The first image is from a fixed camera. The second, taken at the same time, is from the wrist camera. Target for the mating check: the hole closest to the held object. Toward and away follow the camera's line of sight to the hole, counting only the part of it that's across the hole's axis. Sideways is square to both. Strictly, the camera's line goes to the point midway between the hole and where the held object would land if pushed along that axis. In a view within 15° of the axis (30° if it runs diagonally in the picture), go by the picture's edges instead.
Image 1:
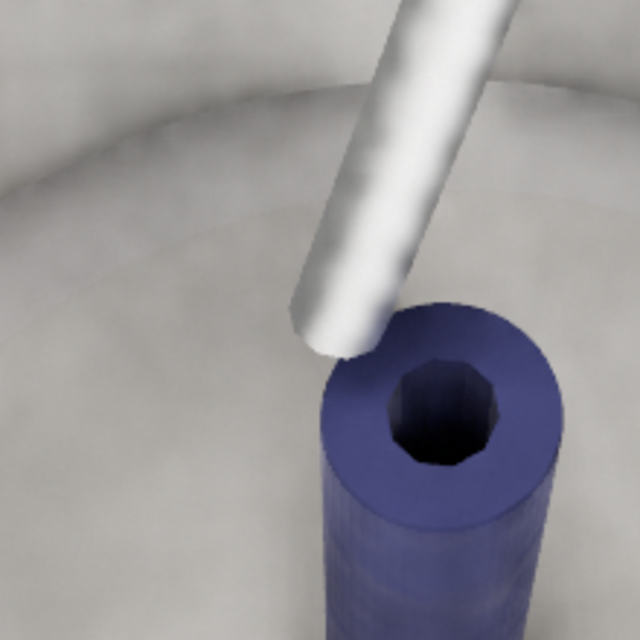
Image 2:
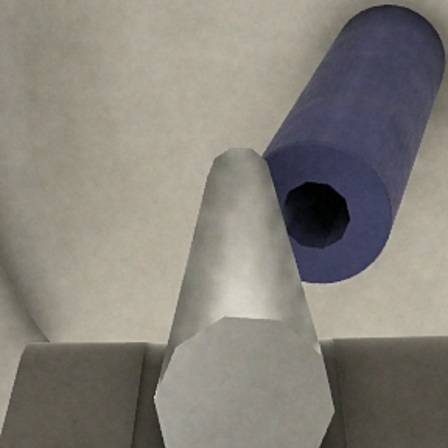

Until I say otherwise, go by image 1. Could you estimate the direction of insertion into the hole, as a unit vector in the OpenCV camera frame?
[-0.13, 0.53, 0.84]
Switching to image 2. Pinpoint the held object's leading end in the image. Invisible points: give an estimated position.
(239, 179)
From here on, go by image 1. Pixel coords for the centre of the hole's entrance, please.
(443, 411)
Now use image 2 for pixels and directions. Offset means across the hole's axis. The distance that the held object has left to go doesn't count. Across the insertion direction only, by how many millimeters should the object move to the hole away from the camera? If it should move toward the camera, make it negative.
+0.9 mm
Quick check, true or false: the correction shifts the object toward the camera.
False
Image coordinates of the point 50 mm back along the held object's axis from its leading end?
(241, 260)
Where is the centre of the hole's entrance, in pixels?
(315, 215)
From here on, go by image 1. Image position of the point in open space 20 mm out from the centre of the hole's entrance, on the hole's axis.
(455, 263)
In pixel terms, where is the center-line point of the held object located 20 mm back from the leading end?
(430, 80)
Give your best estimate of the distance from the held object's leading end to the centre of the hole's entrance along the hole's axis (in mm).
3.0 mm
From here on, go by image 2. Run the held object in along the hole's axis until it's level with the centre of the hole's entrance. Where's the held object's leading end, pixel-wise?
(246, 167)
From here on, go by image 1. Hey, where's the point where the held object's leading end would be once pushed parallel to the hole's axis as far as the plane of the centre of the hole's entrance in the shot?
(337, 339)
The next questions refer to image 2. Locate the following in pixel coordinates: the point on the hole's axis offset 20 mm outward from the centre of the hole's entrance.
(270, 309)
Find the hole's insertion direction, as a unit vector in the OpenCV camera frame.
[0.22, -0.41, 0.88]
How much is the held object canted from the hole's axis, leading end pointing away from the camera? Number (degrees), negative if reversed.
+20
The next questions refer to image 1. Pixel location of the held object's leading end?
(337, 318)
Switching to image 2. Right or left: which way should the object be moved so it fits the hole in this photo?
right
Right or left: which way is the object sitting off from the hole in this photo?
left
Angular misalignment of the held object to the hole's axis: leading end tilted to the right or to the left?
left
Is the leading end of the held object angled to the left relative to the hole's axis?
yes
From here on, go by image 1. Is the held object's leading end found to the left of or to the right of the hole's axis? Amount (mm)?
left, 6.3 mm
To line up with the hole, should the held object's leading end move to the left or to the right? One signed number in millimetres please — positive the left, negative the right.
-6.3
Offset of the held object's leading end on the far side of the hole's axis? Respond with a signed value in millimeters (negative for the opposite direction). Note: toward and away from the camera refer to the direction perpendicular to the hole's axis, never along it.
+4.5
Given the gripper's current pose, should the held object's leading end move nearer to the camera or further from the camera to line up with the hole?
nearer
